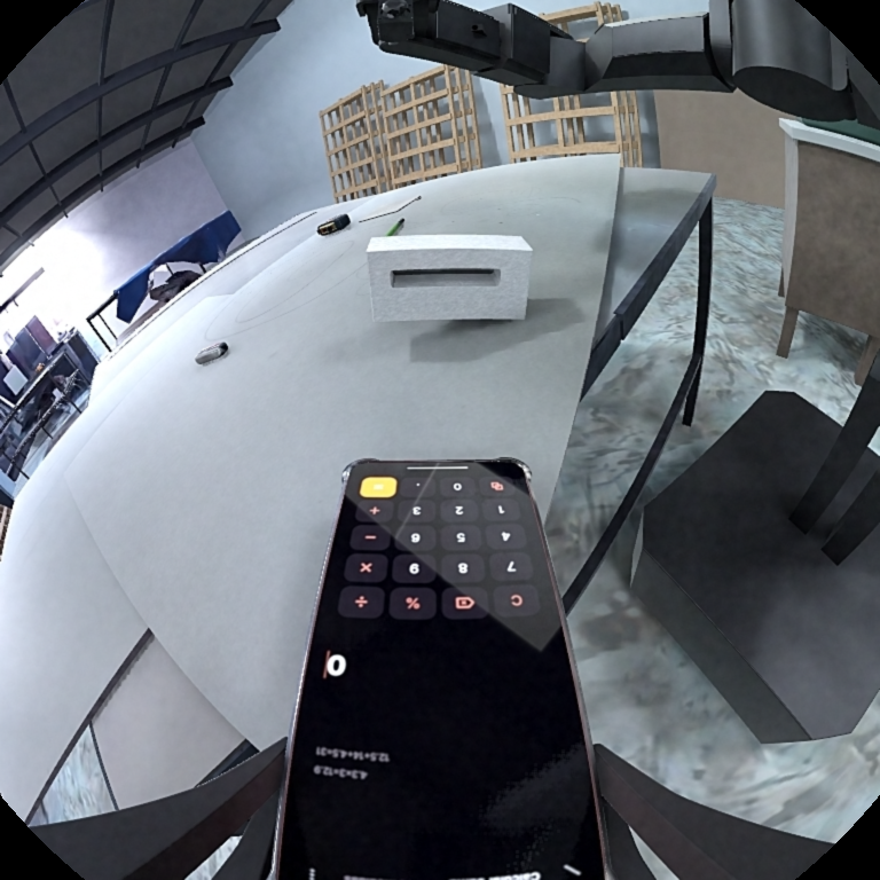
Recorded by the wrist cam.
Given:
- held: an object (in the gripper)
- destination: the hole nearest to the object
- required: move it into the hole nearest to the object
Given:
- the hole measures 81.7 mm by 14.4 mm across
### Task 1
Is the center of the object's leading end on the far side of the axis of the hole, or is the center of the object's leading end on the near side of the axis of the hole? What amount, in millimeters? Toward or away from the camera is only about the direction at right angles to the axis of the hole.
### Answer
far side, 16.7 mm

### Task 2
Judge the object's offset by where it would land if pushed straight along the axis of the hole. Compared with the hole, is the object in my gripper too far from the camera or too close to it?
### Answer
It's too far from the camera.

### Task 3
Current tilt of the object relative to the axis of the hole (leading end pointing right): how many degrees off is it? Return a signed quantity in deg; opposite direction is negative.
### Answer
1

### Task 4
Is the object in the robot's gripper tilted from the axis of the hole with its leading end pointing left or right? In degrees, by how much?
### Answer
right, 1°

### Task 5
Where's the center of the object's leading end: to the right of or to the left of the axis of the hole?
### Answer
left

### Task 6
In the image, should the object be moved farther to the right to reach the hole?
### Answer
Yes

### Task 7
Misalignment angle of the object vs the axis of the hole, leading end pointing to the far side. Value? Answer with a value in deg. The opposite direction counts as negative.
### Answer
10

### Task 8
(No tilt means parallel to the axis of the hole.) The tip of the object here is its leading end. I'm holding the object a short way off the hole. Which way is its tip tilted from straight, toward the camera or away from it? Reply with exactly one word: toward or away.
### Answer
away
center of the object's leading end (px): x=436, y=464
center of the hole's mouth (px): x=445, y=277
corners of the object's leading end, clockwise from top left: x=357, y=456, x=516, y=455, x=513, y=472, x=360, y=473
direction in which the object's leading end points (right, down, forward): [-0.01, -0.57, 0.82]
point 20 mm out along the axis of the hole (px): x=447, y=287
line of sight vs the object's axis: 39°
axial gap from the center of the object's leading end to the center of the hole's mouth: 164.9 mm
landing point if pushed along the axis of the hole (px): x=427, y=299
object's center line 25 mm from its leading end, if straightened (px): x=439, y=513
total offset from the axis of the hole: 22.7 mm
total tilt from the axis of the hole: 10°
